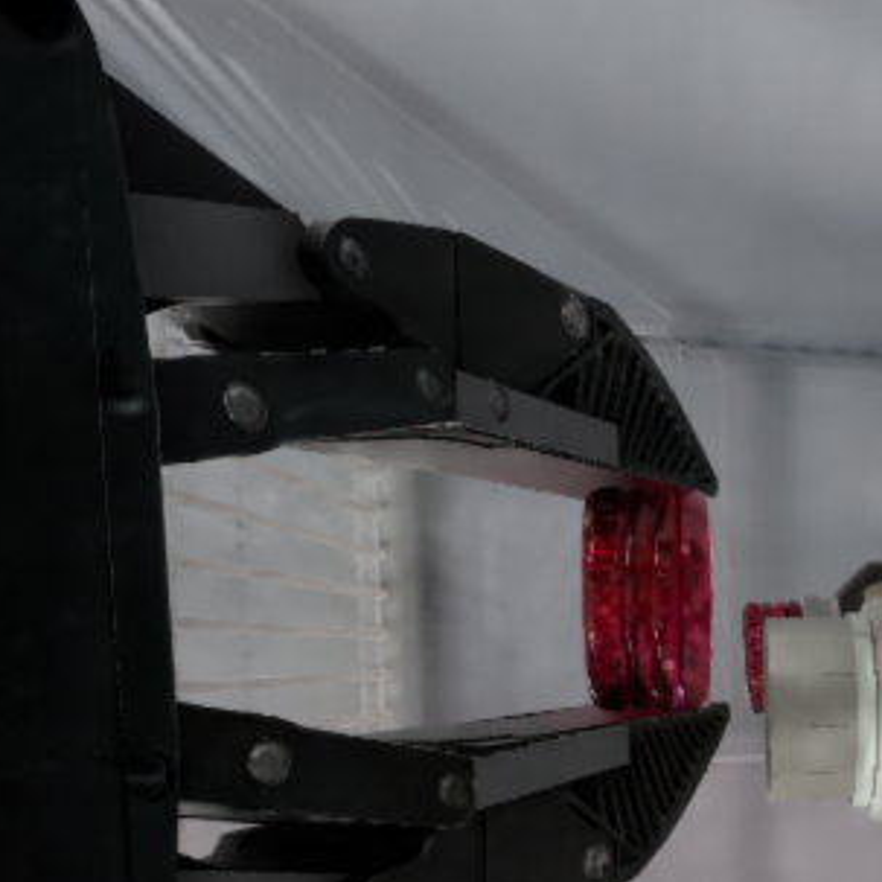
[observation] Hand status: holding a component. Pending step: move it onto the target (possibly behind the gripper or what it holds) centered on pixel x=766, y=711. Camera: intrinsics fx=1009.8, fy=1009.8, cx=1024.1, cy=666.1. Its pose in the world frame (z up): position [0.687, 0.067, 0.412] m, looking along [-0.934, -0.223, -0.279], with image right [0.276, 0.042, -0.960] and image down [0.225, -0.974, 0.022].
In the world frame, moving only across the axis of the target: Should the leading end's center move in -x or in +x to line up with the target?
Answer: +x
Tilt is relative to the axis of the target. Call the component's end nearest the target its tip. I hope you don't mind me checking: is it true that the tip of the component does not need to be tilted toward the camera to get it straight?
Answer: No
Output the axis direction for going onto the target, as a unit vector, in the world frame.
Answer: [0.00, 0.00, -1.00]
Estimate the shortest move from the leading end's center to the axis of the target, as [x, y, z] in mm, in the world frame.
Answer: [3.9, -19.3, 0.0]
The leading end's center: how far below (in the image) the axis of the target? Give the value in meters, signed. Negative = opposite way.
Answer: -0.0197
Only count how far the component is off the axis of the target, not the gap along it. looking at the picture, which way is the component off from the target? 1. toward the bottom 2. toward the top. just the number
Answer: 2
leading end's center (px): [708, 600]
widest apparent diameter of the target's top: 185 px
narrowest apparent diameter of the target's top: 6 px
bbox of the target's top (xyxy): [763, 618, 770, 802]
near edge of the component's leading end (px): [715, 594]
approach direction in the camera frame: [0.96, -0.02, 0.28]
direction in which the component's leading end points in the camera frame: [0.94, -0.02, 0.35]
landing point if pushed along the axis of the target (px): [764, 600]
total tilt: 4.5 degrees
